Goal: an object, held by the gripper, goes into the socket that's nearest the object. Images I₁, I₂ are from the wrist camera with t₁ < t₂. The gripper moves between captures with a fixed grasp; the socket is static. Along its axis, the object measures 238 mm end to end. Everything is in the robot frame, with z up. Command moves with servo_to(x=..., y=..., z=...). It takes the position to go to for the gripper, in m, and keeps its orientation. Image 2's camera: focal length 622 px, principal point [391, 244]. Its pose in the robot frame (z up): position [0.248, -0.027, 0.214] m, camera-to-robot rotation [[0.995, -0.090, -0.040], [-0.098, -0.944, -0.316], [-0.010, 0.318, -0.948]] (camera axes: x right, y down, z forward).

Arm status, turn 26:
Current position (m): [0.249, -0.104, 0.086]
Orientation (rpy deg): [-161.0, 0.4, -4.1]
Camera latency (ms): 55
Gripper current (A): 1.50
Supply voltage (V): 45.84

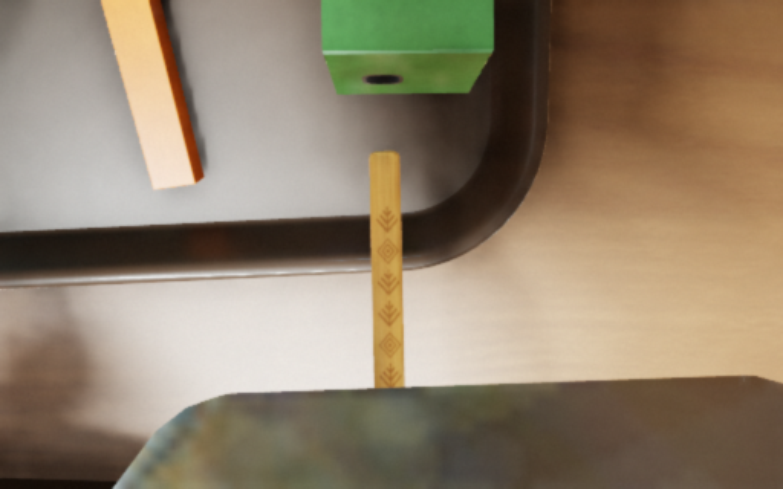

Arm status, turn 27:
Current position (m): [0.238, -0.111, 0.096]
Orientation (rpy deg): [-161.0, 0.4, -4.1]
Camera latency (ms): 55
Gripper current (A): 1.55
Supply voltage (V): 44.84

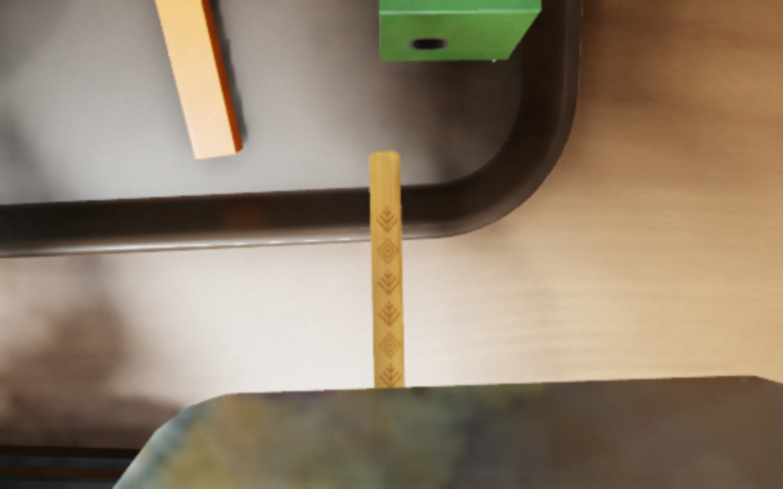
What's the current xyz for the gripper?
[0.238, -0.111, 0.096]
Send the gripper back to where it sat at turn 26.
servo_to(x=0.249, y=-0.104, z=0.086)
